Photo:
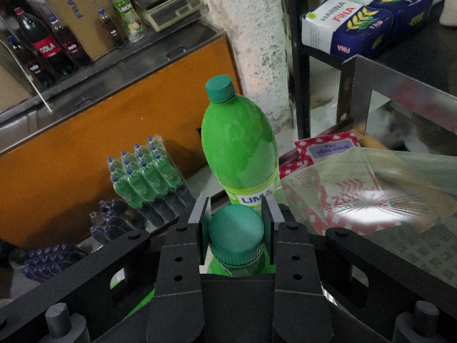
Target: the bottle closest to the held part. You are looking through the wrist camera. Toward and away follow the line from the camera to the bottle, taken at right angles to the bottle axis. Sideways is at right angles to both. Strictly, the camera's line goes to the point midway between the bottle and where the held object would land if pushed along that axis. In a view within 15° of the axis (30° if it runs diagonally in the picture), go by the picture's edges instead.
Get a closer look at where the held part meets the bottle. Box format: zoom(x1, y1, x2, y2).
zoom(210, 210, 310, 310)
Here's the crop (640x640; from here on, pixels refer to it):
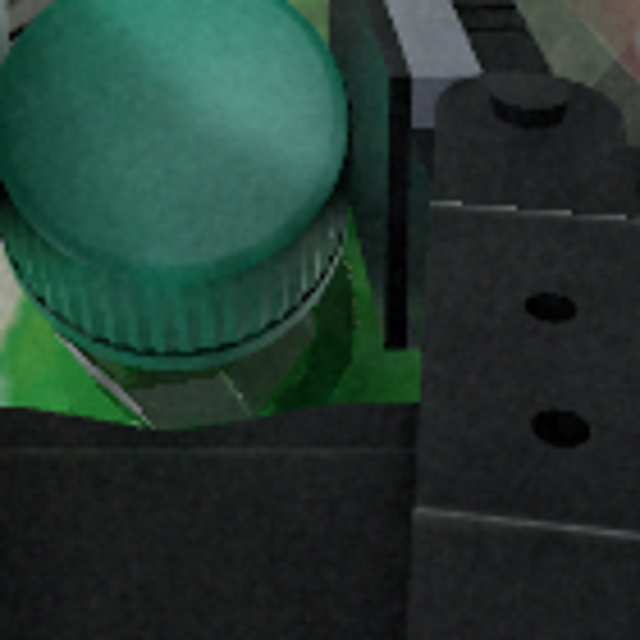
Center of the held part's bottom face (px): (171, 196)
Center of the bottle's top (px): (166, 261)
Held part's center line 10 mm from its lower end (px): (169, 144)
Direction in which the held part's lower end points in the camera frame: [0.04, 0.65, 0.76]
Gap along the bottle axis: 19.0 mm

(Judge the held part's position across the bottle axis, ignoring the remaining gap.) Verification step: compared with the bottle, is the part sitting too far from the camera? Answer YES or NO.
NO

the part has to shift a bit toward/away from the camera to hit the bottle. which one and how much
away, 4.4 mm

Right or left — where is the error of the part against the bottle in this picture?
Right

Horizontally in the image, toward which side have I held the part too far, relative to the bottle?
The right.
